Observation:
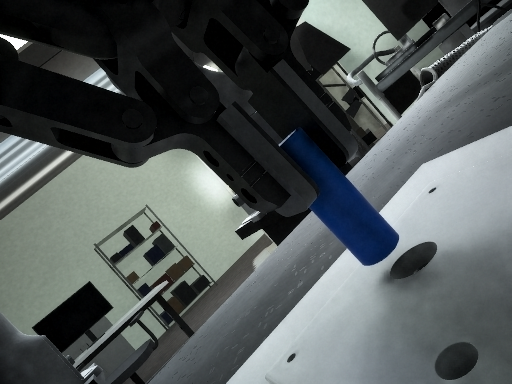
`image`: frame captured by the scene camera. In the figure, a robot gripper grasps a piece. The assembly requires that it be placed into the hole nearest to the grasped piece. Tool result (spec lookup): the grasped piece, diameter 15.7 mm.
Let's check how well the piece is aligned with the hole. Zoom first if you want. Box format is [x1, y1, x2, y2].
[220, 110, 460, 350]
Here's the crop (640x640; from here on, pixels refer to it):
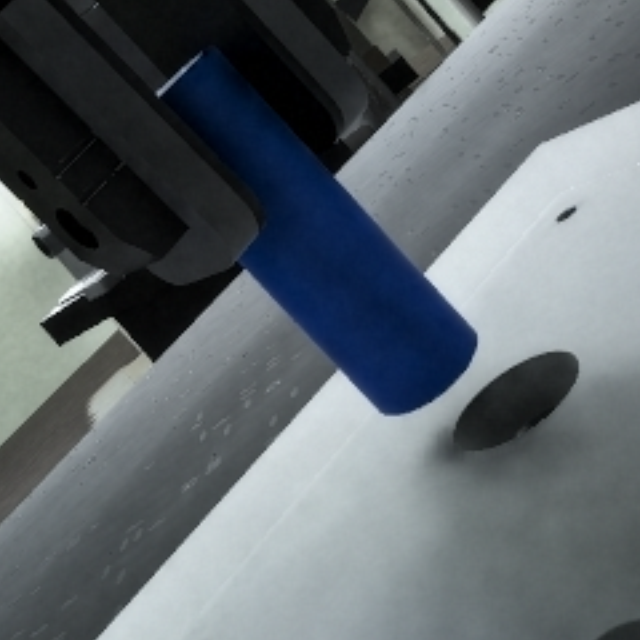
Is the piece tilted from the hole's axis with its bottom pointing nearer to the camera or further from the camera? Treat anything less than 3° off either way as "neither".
further
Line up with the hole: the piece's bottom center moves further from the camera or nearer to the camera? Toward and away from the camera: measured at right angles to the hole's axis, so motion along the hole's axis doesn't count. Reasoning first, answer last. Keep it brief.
Bottom at (427, 372), hole at (513, 399)
Gap along the axis ≈ 6.8 mm
Pushed straight in, it lands at (463, 413)
Its miss has a component of 19.4 px further from the camera
Scale that way ≈ 3.33 px/mm
Offset = 19.4 / 3.33 = 5.8 mm
So: nearer
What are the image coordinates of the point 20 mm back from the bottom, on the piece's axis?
(322, 259)
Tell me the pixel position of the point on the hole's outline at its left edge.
(455, 443)
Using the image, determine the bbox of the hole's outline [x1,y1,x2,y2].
[454, 350, 577, 450]
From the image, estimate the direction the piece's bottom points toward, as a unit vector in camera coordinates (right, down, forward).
[0.69, 0.72, 0.09]
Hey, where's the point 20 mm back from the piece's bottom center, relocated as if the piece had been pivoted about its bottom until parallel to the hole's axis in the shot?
(324, 254)
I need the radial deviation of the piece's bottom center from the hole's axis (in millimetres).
8.2
